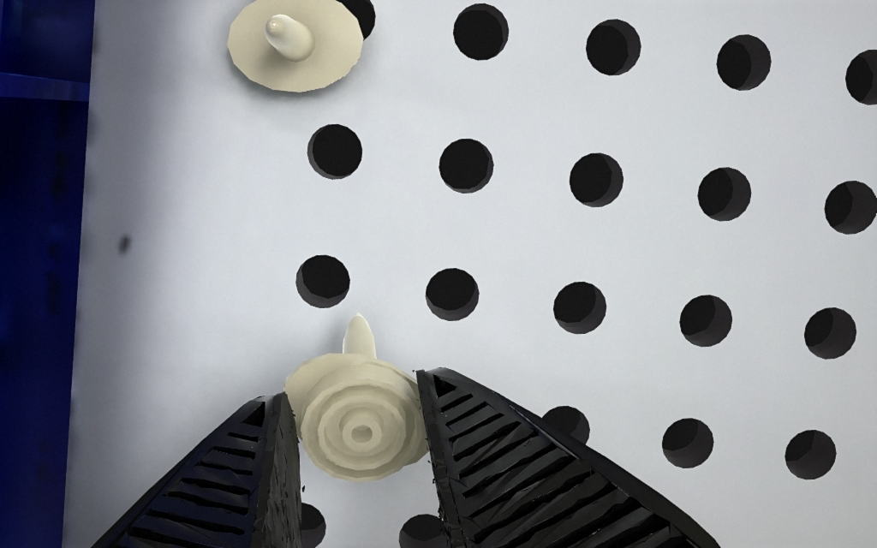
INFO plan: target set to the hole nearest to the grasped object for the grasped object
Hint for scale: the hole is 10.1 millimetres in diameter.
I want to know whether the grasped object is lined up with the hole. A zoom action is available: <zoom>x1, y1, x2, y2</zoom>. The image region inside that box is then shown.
<zoom>260, 210, 490, 440</zoom>
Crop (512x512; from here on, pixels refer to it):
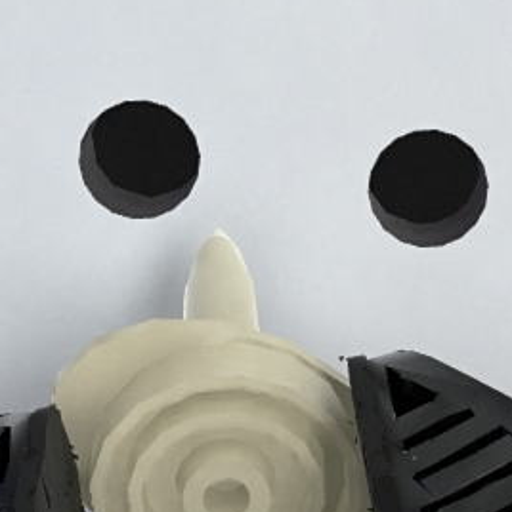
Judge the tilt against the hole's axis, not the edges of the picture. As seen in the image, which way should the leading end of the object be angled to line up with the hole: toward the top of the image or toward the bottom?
bottom
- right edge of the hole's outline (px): [200, 159]
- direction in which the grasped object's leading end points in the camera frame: [-0.09, -0.40, 0.91]
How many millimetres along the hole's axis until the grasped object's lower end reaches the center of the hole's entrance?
Hard to tell when looking along the axis: roughly 4 to 25 mm. A look from the side would help.
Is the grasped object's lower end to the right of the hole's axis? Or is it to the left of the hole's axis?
right
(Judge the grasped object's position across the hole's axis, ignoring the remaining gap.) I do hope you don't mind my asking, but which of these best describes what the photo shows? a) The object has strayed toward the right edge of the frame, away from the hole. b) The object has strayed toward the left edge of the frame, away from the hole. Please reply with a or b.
a
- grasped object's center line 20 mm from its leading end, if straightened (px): [204, 280]
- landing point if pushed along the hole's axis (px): [226, 189]
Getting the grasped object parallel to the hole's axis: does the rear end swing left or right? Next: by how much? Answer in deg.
left, 3°
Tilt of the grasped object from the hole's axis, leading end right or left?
left
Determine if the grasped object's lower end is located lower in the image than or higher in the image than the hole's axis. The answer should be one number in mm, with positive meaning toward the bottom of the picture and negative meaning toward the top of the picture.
3
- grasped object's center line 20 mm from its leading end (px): [221, 352]
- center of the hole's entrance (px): [139, 159]
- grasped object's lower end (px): [217, 227]
